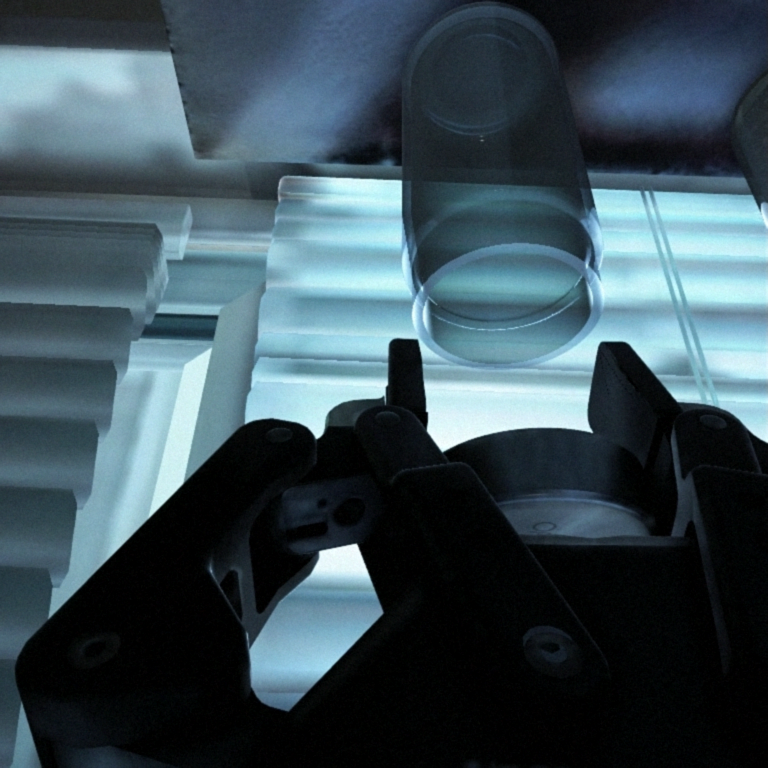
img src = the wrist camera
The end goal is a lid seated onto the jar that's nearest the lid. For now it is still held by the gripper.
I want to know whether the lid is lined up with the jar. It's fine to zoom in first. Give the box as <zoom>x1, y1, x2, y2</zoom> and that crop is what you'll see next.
<zoom>300, 200, 720, 620</zoom>
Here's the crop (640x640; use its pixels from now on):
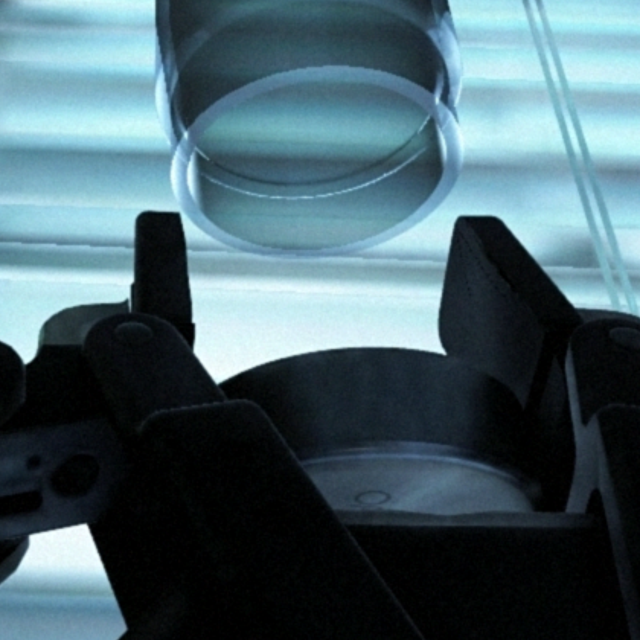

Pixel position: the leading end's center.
(345, 433)

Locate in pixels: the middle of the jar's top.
(314, 173)

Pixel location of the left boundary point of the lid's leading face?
(179, 447)

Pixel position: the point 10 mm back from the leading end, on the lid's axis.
(354, 505)

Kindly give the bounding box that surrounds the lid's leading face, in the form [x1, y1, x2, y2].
[177, 345, 521, 501]

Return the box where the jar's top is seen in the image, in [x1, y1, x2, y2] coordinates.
[169, 64, 462, 260]

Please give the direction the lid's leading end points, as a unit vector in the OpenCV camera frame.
[0.01, -0.82, 0.58]

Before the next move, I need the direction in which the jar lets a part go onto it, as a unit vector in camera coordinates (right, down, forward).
[0.02, -0.81, 0.59]

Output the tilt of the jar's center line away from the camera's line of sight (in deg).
49

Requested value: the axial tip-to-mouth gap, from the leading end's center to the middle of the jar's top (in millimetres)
29.0

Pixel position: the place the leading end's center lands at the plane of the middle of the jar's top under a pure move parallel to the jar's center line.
(325, 258)

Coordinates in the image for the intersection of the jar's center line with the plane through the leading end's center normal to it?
(335, 358)

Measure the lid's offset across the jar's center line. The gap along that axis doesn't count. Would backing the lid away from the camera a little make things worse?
Yes

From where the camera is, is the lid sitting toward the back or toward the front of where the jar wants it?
back
